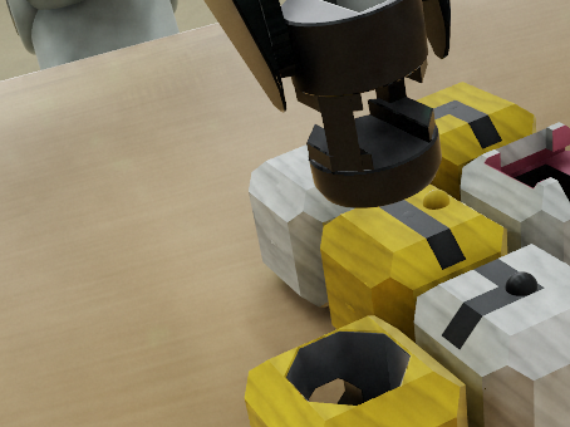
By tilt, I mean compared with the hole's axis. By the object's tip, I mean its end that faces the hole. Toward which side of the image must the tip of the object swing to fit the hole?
Left
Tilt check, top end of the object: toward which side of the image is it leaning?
Left
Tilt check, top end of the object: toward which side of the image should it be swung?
Right
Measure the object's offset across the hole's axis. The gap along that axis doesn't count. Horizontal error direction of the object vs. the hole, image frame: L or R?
R
